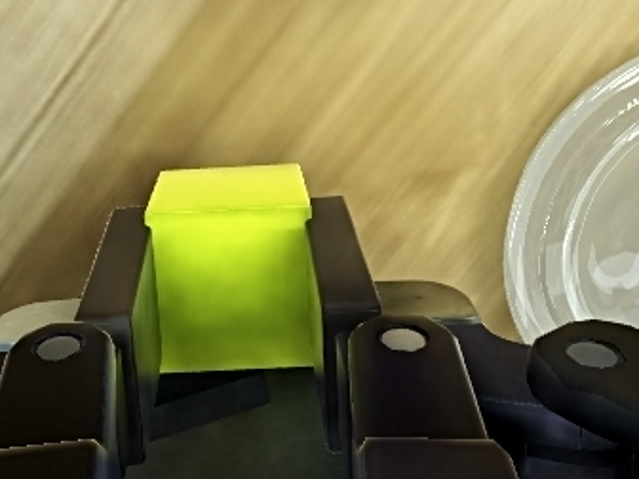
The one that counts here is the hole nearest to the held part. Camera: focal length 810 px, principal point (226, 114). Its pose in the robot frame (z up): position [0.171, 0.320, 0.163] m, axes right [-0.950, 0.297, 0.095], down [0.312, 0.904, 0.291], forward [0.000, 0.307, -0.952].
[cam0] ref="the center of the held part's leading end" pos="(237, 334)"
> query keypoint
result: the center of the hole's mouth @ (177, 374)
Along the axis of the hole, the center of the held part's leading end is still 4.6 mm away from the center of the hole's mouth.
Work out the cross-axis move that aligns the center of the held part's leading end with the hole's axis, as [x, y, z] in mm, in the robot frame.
[12.5, 0.0, -1.1]
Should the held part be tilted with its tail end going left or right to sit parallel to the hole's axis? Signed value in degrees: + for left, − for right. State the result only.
15.2
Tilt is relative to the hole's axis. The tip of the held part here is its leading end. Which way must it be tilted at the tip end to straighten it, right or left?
right
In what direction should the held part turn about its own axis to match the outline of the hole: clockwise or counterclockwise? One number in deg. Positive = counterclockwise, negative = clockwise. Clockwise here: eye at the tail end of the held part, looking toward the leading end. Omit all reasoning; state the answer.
4.9
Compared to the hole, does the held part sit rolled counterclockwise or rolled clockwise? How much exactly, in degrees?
clockwise, 4.9°
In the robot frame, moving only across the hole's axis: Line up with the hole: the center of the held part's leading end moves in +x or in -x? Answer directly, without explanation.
+x
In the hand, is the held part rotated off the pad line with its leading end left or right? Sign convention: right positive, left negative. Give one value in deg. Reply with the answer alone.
0.1
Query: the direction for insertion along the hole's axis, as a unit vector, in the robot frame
[0.00, 1.00, 0.00]
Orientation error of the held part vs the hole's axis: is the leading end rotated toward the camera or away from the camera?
toward
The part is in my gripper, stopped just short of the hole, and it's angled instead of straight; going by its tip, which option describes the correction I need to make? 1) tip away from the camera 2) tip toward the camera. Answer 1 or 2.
1
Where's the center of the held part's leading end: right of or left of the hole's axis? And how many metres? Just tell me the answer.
right, 0.0122 m
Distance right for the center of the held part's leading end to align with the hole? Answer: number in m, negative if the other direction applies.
-0.0122
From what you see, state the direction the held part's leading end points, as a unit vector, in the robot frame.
[0.25, 0.96, 0.11]
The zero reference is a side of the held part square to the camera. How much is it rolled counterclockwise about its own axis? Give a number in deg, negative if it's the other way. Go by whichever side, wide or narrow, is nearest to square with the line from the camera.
-1.9
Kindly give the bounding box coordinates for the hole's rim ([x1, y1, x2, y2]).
[88, 302, 271, 461]
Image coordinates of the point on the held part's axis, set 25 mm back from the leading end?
(228, 194)
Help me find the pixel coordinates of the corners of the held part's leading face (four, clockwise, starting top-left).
(170, 306), (305, 299), (318, 367), (156, 375)
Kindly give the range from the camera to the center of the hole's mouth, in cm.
14.9 cm
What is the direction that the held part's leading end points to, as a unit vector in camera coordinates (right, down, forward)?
[0.06, 0.98, 0.19]
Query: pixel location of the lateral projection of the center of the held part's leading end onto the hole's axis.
(168, 352)
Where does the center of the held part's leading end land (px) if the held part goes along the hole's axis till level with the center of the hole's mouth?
(245, 355)
